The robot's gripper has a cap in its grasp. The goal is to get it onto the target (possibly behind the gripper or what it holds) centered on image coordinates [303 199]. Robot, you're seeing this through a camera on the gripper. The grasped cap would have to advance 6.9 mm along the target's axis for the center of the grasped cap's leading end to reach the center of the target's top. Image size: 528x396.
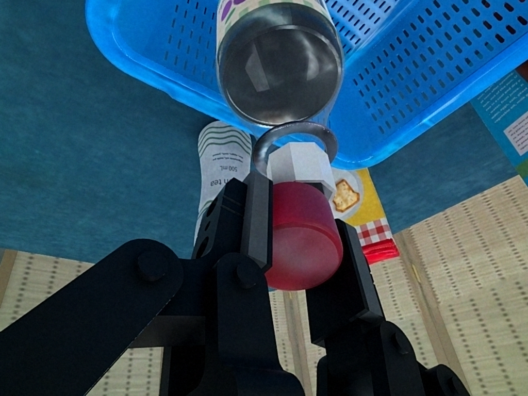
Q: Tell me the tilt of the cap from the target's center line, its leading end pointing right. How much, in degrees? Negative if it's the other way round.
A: 0

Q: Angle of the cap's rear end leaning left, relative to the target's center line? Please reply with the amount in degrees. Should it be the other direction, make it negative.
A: 0

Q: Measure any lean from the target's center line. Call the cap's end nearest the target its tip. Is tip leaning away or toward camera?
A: away

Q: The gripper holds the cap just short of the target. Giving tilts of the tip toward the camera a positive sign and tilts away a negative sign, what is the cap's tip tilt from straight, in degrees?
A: -22°

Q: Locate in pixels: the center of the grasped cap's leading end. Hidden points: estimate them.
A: [288, 217]

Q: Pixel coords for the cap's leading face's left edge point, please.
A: [247, 224]

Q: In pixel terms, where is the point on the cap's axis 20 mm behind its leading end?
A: [294, 258]

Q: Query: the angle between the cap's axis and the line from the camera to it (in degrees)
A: 38 degrees

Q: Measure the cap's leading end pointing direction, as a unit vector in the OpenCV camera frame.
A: [-0.01, -0.56, 0.83]

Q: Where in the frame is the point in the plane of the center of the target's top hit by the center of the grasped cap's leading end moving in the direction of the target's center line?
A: [286, 201]

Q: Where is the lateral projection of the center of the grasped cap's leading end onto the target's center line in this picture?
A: [306, 215]

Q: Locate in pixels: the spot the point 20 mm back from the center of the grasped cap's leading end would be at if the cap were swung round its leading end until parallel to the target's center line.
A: [296, 272]
